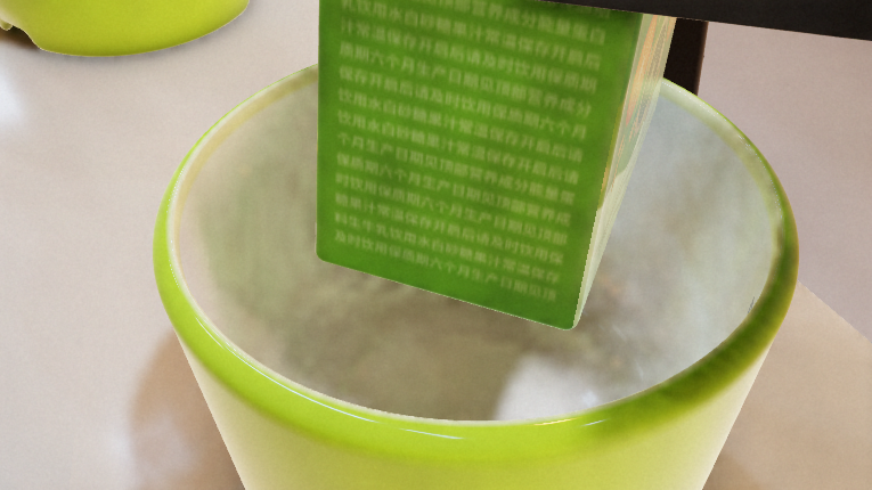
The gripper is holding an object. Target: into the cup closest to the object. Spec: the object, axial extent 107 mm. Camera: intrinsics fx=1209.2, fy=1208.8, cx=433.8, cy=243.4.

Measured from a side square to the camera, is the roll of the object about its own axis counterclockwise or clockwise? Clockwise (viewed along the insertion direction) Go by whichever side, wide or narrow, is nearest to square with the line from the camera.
Clockwise

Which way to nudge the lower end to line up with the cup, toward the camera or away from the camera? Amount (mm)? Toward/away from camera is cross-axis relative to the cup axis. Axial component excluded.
1 mm away

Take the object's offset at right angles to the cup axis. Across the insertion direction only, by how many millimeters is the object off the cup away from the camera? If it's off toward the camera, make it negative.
-1 mm
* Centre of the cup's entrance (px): [473, 194]
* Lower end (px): [499, 180]
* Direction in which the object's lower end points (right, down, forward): [-0.08, 0.76, 0.65]
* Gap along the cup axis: 4 mm
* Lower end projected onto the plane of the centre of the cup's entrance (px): [499, 199]
